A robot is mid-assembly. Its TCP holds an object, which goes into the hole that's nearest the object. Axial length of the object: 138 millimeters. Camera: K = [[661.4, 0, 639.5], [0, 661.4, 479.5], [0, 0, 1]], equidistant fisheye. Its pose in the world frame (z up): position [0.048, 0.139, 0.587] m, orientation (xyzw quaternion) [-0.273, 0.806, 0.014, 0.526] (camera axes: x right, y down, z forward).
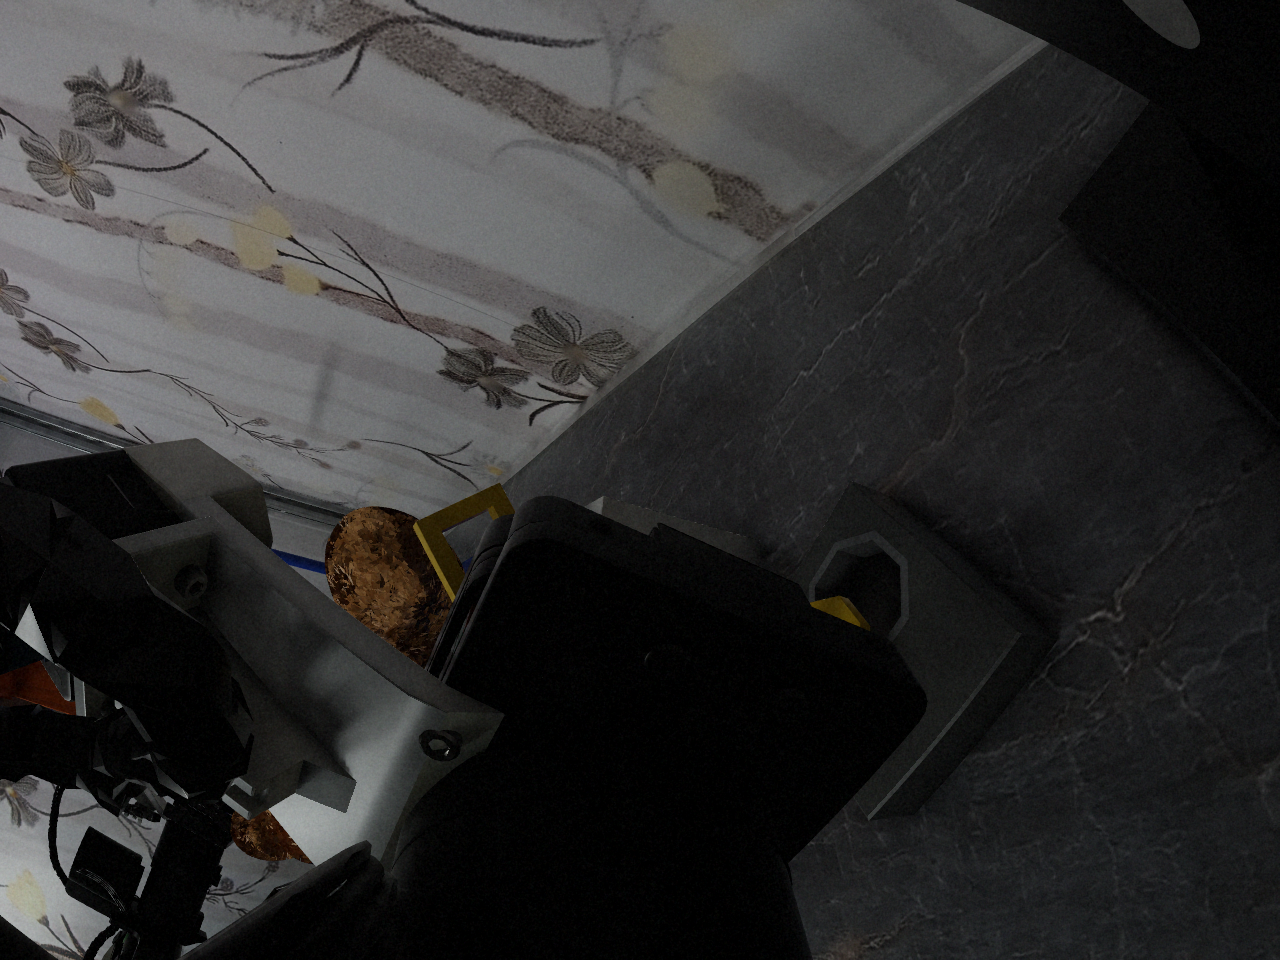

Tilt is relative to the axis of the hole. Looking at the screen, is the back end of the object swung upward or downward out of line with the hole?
upward
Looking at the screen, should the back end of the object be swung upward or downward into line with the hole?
downward
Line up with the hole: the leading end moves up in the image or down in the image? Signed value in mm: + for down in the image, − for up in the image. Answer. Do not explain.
-20
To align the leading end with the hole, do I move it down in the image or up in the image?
up
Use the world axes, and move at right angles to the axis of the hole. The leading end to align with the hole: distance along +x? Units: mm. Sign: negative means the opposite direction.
9
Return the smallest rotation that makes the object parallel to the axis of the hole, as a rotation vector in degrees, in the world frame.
[-2, -6, 0]
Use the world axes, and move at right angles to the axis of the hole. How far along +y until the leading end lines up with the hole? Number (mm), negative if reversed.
-18
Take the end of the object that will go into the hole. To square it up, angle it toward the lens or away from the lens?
Away from the lens
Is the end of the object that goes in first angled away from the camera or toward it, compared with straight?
toward
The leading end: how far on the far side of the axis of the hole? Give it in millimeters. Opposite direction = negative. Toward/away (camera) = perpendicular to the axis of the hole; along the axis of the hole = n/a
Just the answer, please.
2
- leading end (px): (827, 656)
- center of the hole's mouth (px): (855, 600)
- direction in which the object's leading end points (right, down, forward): [0.86, 0.35, 0.36]
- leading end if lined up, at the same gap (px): (843, 597)
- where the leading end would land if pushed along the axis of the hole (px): (839, 658)
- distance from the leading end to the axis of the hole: 20 mm
